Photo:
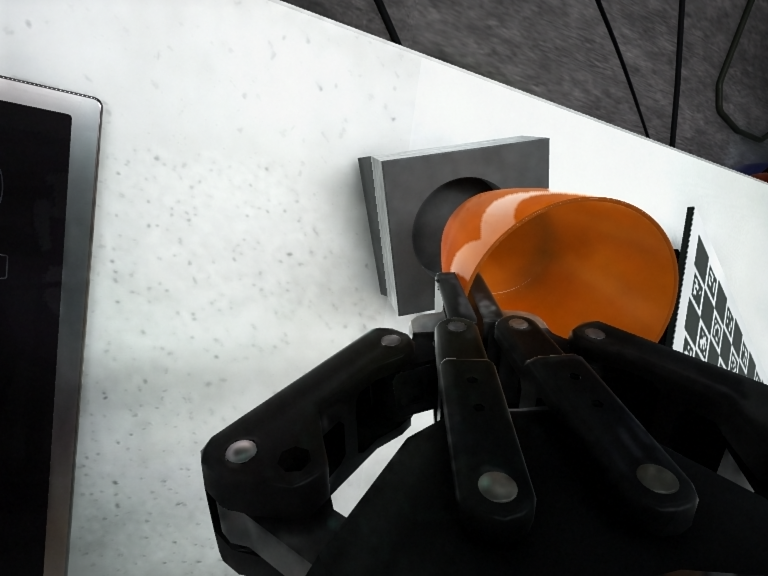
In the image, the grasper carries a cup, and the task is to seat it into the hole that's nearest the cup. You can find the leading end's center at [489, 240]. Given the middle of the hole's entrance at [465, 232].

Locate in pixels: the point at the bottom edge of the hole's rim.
[462, 284]

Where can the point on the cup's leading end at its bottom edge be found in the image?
[485, 287]

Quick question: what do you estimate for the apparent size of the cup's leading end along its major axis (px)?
104

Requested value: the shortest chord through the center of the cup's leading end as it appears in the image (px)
90

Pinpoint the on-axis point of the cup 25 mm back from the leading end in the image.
[509, 257]

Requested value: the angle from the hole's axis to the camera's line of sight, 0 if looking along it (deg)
24.1

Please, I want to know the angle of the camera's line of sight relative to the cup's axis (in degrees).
27.3

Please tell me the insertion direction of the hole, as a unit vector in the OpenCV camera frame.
[-0.19, -0.33, 0.93]

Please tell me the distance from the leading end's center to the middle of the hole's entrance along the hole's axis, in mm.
26.6

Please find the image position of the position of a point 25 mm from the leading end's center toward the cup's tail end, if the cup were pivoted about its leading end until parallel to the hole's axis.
[511, 254]

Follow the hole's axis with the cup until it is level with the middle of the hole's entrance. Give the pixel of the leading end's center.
[470, 228]

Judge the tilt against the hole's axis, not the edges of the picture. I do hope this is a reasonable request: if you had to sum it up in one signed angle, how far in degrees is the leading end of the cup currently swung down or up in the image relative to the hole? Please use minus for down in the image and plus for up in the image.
+3.7°

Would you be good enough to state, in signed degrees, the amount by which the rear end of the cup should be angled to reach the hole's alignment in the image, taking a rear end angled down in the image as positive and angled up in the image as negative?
-3.7°

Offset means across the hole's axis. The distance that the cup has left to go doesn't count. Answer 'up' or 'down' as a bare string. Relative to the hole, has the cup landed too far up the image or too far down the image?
up

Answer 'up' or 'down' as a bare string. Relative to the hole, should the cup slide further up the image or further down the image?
down

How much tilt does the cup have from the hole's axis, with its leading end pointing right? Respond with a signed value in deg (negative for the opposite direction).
2.3

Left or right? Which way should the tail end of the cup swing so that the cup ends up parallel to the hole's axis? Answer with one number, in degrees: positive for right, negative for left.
2.3
